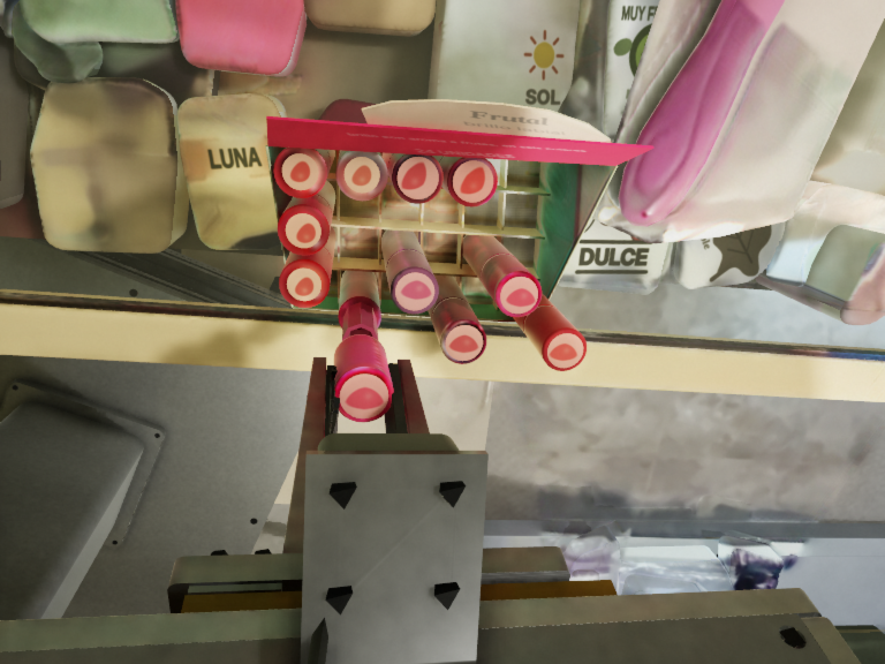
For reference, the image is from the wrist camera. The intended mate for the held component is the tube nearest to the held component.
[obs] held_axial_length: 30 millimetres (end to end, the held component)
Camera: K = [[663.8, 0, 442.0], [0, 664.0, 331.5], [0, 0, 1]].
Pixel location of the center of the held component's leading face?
(360, 358)
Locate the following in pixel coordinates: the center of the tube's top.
(360, 340)
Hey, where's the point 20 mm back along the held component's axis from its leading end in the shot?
(362, 382)
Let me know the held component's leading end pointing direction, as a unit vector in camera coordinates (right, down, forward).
[-0.15, -0.32, 0.94]
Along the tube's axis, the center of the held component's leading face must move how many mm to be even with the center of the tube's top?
22.9 mm
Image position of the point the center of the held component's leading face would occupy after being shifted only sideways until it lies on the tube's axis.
(361, 364)
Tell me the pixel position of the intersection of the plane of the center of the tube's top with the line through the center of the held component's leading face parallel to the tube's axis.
(359, 335)
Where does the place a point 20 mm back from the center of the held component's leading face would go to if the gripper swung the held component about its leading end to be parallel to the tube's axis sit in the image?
(360, 383)
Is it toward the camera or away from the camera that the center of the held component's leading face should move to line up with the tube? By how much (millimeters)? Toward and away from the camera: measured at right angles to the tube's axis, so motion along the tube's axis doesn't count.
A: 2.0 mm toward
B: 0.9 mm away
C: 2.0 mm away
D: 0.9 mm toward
C
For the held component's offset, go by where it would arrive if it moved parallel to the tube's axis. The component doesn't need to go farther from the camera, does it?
Yes, it does.
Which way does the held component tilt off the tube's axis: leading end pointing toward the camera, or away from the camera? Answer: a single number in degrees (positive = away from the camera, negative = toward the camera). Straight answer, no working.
0
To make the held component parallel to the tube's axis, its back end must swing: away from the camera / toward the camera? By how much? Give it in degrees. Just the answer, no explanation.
0°
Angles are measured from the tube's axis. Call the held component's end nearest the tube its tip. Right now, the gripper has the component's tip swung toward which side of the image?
Left
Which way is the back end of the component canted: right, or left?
It's canted right.
